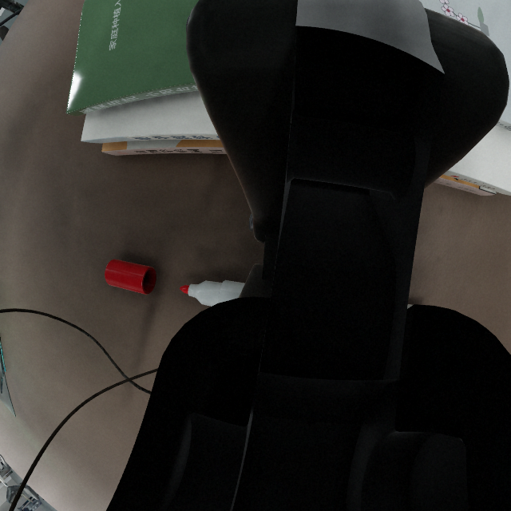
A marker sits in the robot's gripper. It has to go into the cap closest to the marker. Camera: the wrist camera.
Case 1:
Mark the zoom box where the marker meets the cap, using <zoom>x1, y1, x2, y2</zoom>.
<zoom>100, 180, 250, 330</zoom>
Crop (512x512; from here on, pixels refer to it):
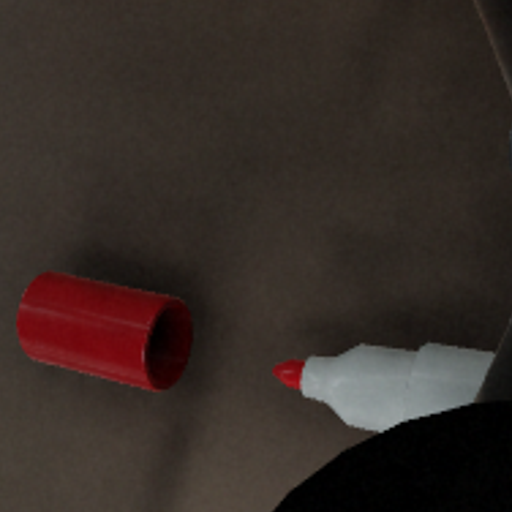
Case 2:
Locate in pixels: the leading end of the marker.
[274, 369]
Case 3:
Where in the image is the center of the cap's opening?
[169, 345]
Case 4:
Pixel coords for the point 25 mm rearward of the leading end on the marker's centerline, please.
[423, 396]
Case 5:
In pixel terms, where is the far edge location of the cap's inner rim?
[188, 349]
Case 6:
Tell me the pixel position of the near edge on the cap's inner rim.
[149, 340]
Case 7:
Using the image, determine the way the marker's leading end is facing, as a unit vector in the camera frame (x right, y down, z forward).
[-0.98, -0.13, 0.14]
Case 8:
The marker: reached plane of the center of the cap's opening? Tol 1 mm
no
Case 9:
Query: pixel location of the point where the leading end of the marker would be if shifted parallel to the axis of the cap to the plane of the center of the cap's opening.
[158, 344]
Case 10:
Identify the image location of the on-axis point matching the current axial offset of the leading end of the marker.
[283, 370]
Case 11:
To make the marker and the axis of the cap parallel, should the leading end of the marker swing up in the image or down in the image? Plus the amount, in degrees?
up, 1°
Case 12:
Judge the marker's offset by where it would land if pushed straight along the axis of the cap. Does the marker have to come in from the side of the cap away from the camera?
No
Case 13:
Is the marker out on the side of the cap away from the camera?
No
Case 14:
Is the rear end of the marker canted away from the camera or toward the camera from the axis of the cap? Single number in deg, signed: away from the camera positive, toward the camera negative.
0
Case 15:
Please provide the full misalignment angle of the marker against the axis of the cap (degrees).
1°
